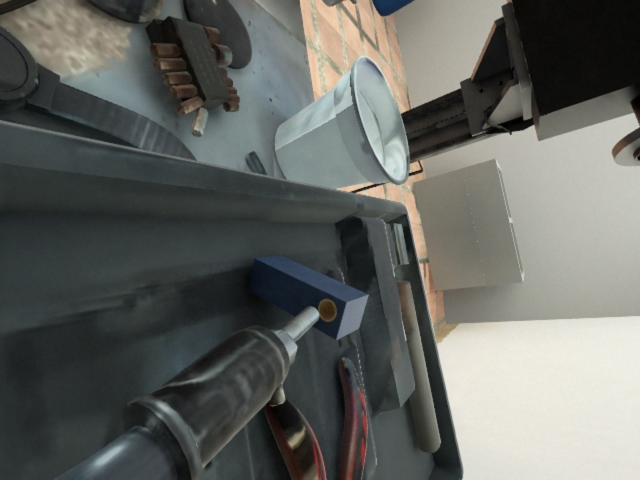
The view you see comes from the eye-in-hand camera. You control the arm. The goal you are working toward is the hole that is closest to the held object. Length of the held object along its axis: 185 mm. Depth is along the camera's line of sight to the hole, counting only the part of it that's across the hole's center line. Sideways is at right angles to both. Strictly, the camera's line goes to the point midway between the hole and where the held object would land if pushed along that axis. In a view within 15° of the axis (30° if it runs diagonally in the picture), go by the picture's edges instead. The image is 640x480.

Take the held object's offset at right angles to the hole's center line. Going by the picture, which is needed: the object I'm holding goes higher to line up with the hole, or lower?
lower

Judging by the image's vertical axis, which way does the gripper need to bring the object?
Down

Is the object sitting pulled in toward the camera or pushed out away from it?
Pulled in toward the camera, 2 mm.

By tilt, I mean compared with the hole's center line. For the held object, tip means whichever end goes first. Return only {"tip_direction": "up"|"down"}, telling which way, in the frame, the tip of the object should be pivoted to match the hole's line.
{"tip_direction": "down"}
